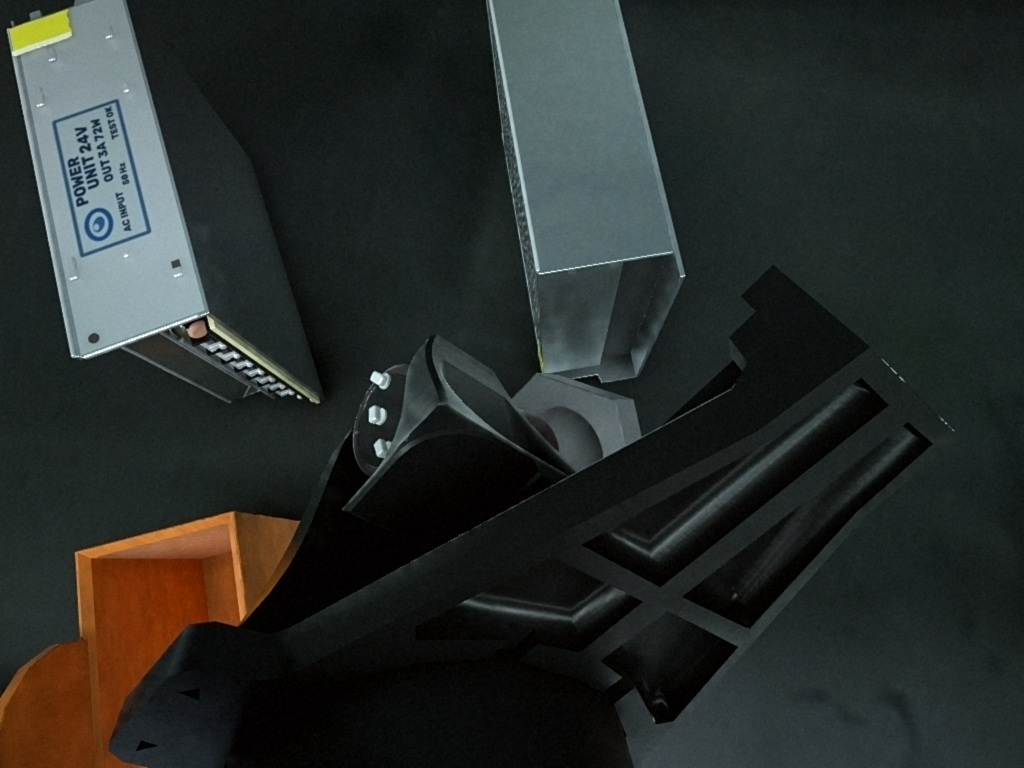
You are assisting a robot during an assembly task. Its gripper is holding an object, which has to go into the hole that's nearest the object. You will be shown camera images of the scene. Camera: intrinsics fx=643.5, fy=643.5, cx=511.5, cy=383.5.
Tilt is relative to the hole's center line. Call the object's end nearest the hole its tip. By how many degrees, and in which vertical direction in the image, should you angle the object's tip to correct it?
18° up
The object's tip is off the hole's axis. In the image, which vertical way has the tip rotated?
Down
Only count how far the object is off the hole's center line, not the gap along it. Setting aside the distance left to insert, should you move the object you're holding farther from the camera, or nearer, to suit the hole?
Nearer
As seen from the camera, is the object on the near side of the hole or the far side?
far
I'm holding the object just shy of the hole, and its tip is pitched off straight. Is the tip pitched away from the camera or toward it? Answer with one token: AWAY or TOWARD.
TOWARD
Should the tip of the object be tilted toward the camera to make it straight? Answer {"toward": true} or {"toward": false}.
{"toward": false}
